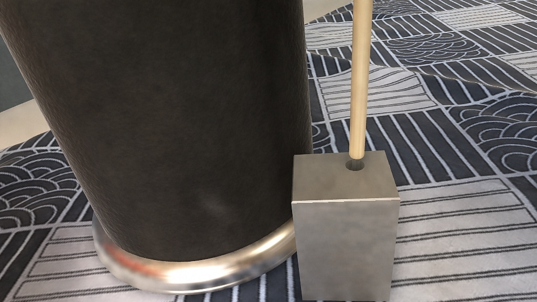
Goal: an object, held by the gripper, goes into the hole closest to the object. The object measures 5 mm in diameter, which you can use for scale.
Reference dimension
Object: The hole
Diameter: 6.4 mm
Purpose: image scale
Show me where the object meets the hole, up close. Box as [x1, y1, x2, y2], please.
[290, 60, 430, 200]
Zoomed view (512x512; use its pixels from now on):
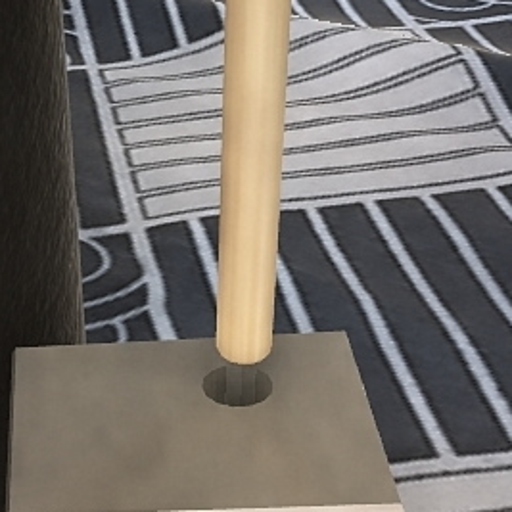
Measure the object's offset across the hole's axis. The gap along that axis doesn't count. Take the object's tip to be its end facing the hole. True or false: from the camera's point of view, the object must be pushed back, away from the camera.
False
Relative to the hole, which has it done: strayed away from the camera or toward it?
away
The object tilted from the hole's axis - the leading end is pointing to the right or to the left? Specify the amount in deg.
1° left
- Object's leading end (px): (243, 351)
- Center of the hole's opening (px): (237, 385)
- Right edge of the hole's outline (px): (273, 386)
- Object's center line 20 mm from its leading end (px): (251, 157)
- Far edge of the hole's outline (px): (237, 364)
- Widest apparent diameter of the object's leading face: 55 px
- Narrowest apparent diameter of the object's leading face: 32 px
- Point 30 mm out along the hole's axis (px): (241, 79)
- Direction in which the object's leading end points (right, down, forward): [0.11, 0.81, 0.58]
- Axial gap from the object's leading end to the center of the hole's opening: 2 mm
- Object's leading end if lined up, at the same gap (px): (237, 363)
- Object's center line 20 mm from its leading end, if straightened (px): (247, 154)
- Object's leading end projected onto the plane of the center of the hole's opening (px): (243, 372)
